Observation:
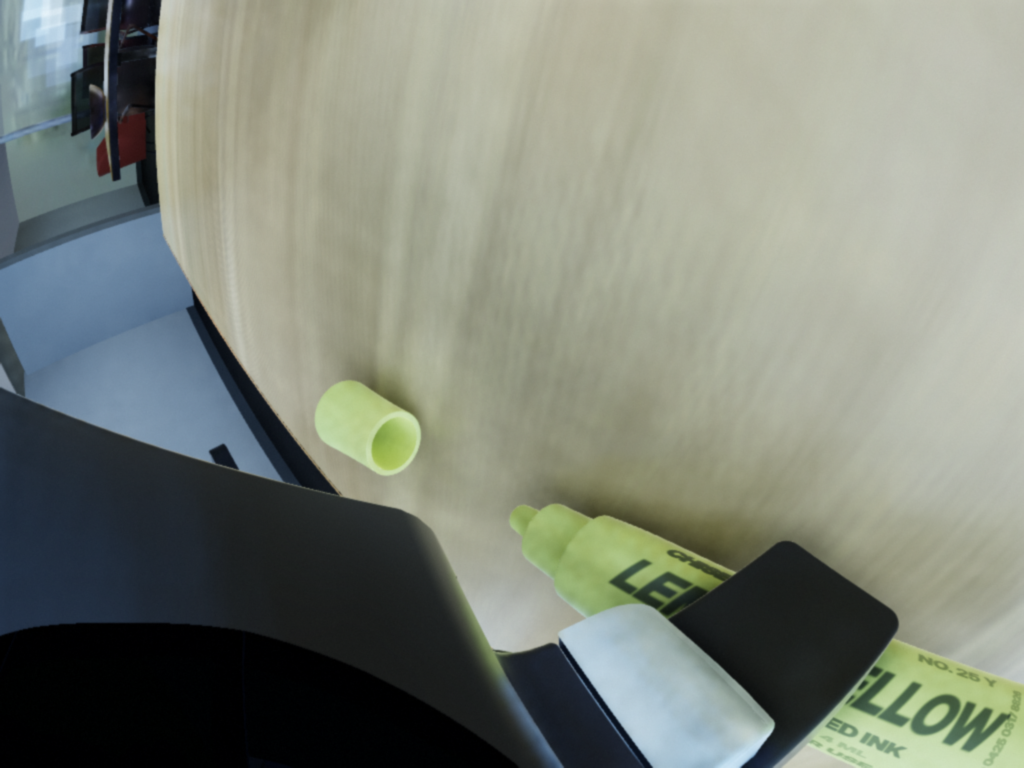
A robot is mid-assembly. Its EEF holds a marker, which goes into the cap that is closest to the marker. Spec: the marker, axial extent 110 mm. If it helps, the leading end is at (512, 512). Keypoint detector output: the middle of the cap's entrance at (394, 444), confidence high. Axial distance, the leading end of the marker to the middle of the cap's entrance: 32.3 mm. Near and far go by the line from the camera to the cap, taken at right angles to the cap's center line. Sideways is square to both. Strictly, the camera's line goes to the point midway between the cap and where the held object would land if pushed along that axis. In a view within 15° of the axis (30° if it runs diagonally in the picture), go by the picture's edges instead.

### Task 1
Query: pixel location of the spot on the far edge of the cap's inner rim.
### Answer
(411, 454)

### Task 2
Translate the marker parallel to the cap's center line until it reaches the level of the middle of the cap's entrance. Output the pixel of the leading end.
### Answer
(407, 454)

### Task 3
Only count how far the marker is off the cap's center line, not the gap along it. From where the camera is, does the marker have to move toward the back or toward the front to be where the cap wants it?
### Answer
front

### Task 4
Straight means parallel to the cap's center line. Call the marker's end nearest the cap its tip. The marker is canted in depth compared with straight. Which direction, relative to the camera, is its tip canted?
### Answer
Away from the camera

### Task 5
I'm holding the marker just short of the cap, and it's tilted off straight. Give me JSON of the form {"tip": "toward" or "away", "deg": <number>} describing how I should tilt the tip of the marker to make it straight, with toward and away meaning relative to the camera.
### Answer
{"tip": "toward", "deg": 9}

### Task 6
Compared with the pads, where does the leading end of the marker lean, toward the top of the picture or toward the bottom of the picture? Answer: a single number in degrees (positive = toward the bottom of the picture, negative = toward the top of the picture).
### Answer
0
